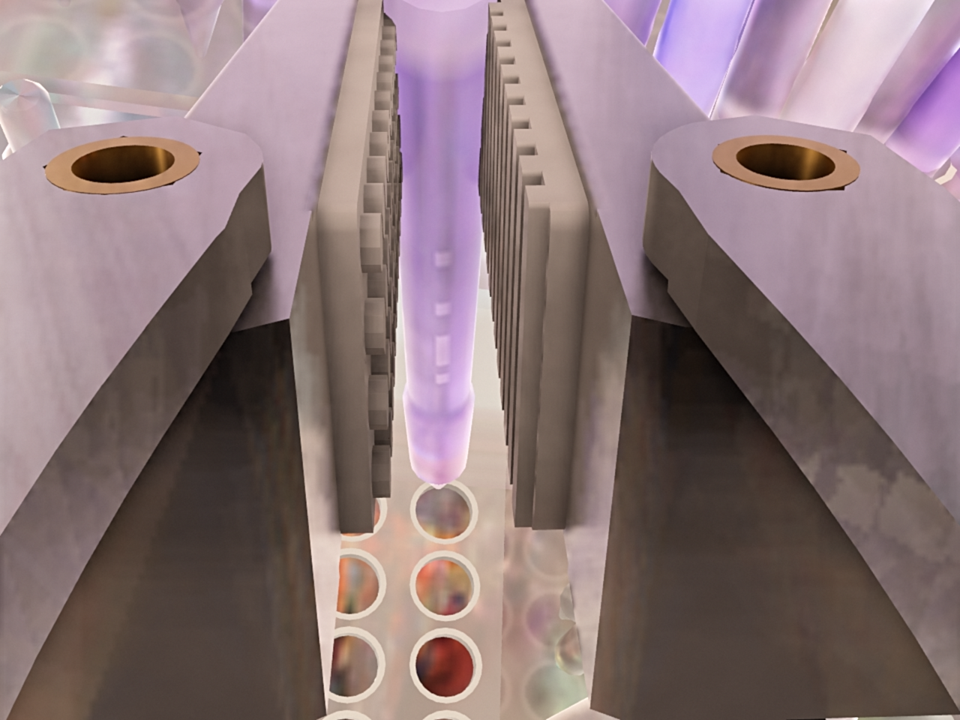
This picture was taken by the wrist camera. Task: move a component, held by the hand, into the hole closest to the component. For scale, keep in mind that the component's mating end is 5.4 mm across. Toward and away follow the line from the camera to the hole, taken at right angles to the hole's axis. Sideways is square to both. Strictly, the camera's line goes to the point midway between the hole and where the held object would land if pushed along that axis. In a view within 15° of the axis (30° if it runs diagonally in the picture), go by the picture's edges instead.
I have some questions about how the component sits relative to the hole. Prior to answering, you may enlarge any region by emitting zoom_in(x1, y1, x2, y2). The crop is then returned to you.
zoom_in(350, 410, 500, 560)
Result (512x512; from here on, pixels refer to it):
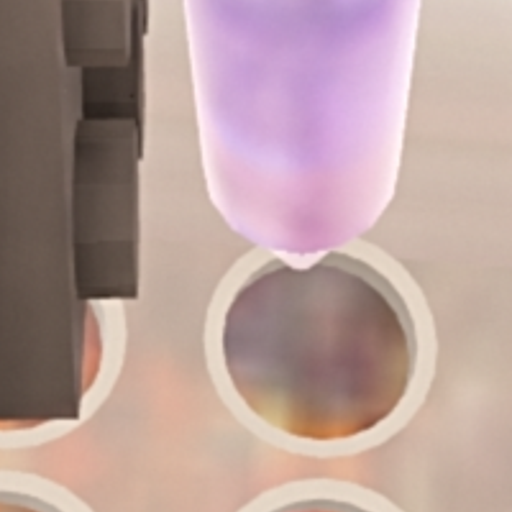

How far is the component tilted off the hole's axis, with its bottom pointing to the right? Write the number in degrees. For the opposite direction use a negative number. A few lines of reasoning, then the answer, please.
Bottom at [300, 258]
30 mm back along its center line: [301, 64]
If it were straight, that would be at [391, 68]
The difference has a component of 81.7 px to the left
At about 20.11 px/mm, that's 81.7 / 20.11 = 4.1 mm
Its back end leans asin(4.1 / 30) = 8° that way, so its bottom points to the right
Final answer: 8

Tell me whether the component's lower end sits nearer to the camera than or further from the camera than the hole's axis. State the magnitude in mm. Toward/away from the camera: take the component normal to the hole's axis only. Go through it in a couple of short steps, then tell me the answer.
Bottom at [300, 258], hole at [321, 342]
Gap along the axis ≈ 6.3 mm
Pushed straight in, it lands at [284, 292]
Its miss has a component of 28.1 px further from the camera
Scale that way ≈ 16.26 px/mm
Offset = 28.1 / 16.26 = 1.7 mm
Final answer: 1.7 mm further

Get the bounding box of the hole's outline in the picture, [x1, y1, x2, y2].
[223, 247, 418, 438]

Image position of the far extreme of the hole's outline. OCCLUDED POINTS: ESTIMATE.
[363, 258]

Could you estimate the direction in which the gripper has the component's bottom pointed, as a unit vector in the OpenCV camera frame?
[-0.04, 0.43, 0.90]

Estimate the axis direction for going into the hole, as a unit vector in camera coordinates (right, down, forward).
[-0.18, 0.42, 0.89]

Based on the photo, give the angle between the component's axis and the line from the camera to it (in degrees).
19

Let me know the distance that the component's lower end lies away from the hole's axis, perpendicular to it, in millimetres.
3.7
